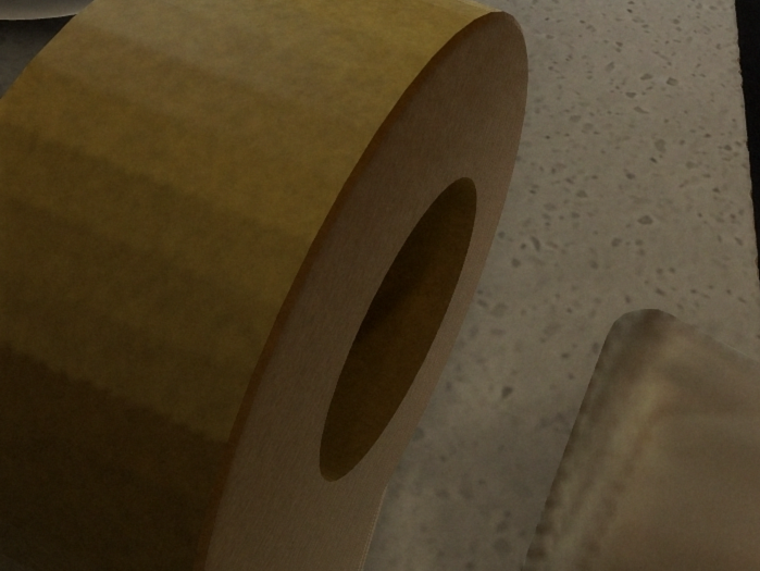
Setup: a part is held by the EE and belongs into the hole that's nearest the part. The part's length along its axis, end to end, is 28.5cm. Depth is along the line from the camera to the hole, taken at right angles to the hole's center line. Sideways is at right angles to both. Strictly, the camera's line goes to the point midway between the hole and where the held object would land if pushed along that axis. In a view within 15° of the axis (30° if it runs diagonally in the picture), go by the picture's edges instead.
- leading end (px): (555,468)
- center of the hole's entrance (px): (410,321)
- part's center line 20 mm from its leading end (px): (716,536)
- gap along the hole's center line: 27.8 mm
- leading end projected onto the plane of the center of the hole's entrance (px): (346,380)
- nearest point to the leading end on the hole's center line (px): (581,390)
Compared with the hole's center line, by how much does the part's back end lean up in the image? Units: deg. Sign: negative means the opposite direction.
-0.2
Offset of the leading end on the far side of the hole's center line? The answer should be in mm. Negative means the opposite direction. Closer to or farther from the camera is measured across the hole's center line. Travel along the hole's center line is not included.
-19.2
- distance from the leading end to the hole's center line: 21.7 mm
